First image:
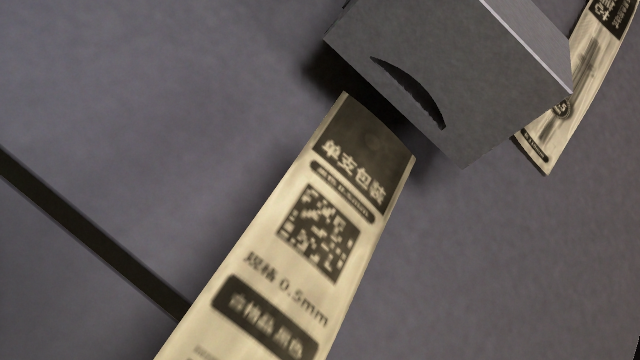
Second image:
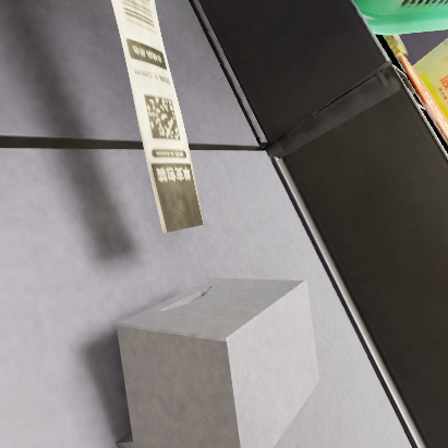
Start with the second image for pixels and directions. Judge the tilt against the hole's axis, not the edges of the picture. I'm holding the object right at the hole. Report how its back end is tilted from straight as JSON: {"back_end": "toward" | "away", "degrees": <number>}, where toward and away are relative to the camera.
{"back_end": "away", "degrees": 4.5}
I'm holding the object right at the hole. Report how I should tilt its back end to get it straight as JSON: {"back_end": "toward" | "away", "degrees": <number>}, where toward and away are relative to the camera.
{"back_end": "toward", "degrees": 4.5}
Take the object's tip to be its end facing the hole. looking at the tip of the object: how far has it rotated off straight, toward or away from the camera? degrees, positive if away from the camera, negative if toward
-4.5°
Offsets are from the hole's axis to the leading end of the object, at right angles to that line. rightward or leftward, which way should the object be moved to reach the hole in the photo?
leftward
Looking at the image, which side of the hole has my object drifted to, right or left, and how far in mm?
Right, 1.3 mm
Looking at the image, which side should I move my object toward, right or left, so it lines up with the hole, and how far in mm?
Left, 1.3 mm
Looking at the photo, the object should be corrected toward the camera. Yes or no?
Yes
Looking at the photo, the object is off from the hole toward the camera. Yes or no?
No
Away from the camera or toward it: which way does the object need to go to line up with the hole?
toward
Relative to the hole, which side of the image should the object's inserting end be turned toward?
Left
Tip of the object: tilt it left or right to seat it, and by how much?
Left by 4.2°
